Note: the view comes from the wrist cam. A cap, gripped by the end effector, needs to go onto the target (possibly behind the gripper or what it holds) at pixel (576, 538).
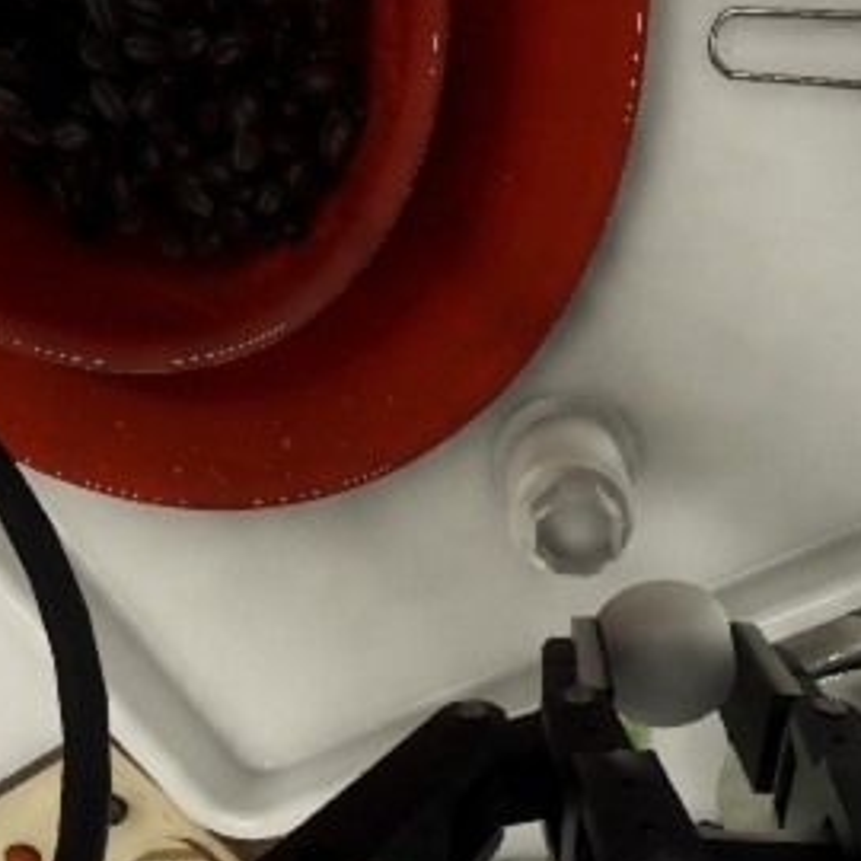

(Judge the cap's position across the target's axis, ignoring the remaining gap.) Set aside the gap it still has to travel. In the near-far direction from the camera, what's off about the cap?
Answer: It's too far from the camera.
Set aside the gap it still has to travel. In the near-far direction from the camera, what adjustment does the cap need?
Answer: Move it nearer the camera.
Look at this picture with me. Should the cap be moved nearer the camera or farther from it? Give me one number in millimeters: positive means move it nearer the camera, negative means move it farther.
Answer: +15 mm
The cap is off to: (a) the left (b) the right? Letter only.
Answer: b
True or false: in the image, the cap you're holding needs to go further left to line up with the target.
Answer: True
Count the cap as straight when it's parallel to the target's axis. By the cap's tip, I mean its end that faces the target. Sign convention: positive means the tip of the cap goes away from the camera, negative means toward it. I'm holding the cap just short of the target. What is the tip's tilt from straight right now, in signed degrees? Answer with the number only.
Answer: -6.2
